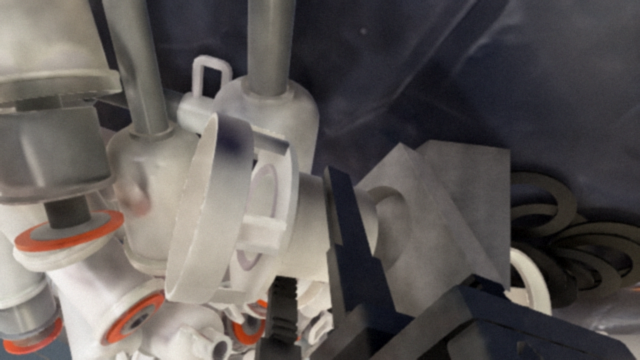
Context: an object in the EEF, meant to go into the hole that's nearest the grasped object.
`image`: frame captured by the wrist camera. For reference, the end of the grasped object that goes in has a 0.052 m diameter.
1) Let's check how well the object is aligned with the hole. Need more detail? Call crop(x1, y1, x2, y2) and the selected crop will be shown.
crop(200, 10, 550, 360)
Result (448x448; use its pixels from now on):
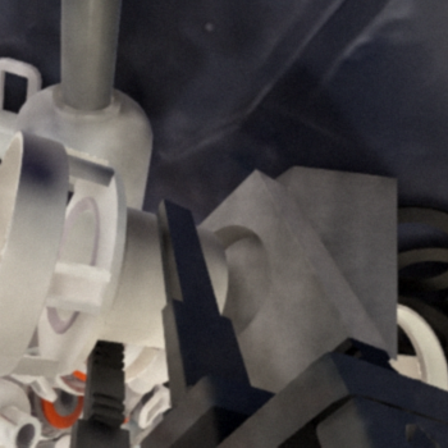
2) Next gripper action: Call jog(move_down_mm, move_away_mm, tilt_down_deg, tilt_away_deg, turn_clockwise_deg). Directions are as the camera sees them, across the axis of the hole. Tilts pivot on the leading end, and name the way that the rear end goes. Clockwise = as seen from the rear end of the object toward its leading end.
jog(-7.2, 11.2, -7, -7, 0)
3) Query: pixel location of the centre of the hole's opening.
(220,282)
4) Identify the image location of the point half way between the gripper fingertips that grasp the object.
(138,264)
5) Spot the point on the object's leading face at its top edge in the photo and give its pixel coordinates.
(205,228)
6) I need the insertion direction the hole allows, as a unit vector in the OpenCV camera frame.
[0.78, 0.35, 0.52]
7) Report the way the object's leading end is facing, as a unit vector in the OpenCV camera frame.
[0.87, 0.24, 0.43]
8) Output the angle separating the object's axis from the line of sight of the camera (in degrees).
58
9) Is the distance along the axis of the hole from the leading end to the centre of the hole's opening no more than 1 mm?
no
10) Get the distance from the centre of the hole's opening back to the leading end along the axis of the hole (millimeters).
25
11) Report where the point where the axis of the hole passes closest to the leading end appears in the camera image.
(181,266)
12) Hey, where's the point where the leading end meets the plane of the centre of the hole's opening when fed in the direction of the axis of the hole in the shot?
(230,302)
